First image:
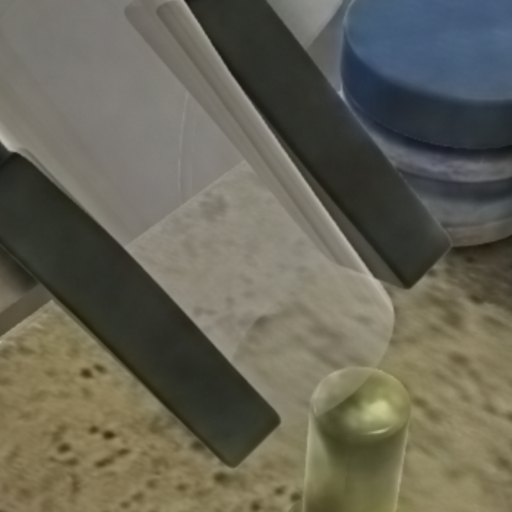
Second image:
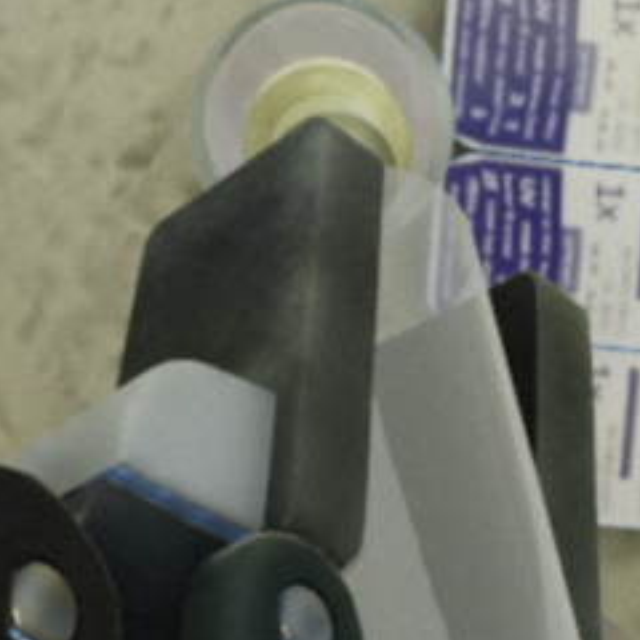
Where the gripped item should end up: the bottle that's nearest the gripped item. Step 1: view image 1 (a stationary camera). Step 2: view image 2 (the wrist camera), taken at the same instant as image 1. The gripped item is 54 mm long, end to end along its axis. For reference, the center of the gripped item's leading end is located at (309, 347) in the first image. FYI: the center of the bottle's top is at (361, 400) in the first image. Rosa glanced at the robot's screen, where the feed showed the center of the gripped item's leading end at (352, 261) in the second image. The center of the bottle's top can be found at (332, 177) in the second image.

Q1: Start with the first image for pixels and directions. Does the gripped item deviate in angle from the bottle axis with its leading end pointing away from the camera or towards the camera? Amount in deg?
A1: 1 deg away

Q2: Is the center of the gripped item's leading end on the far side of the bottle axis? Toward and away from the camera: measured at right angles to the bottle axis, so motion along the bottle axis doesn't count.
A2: No

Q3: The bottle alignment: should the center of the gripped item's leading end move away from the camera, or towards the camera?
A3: Away

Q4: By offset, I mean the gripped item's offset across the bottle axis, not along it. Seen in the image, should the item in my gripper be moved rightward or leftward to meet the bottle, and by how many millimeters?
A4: Rightward, 6.3 mm

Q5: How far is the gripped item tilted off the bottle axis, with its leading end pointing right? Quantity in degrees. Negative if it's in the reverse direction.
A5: 30

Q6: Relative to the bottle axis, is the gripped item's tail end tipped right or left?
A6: Left
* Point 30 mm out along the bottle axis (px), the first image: (379, 203)
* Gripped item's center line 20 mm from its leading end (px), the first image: (213, 226)
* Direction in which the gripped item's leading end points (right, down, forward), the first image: [0.38, 0.64, 0.67]
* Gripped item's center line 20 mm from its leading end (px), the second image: (381, 427)
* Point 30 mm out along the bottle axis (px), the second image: (339, 227)
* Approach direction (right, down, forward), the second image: [-0.06, -0.04, 1.00]
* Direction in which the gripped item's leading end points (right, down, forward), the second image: [-0.13, -0.53, 0.84]
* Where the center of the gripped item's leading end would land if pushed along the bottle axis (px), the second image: (349, 243)
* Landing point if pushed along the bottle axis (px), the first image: (307, 402)
